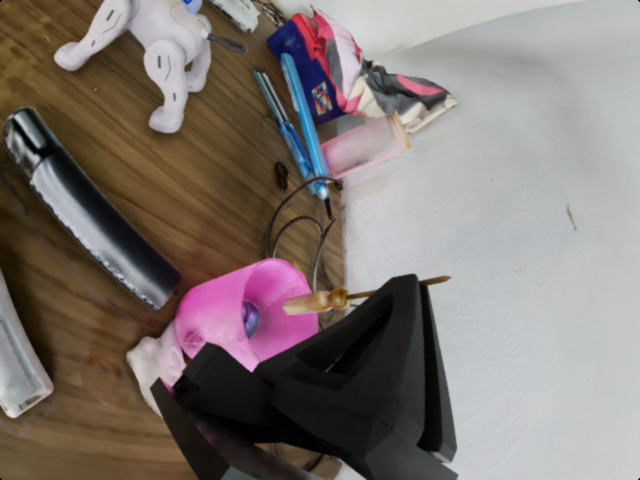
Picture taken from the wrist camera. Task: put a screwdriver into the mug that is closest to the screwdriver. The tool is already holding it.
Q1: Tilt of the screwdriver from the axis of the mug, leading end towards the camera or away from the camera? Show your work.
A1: If it were straight, the screwdriver would be seen about 51° from end-on
It's seen about 36° from end-on
Its rear end leans 51 - 36 = 15° towards the camera, so its leading end points away from the camera
=> away

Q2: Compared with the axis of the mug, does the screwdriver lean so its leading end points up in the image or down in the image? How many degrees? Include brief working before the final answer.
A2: Leading end at [287, 306]
50 mm back along its center line: [339, 298]
If it were straight, that would be at [351, 294]
The difference has a component of 2.6 px down in the image
At about 1.69 px/mm, that's 2.6 / 1.69 = 1.5 mm
Its rear end leans asin(1.5 / 50) = 2° that way, so its leading end points up in the image
=> up, 2 degrees
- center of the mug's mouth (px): [285, 315]
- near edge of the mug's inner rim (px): [243, 322]
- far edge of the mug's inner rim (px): [315, 309]
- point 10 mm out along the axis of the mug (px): [296, 313]
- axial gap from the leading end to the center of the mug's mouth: 3.1 mm
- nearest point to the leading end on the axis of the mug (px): [288, 314]
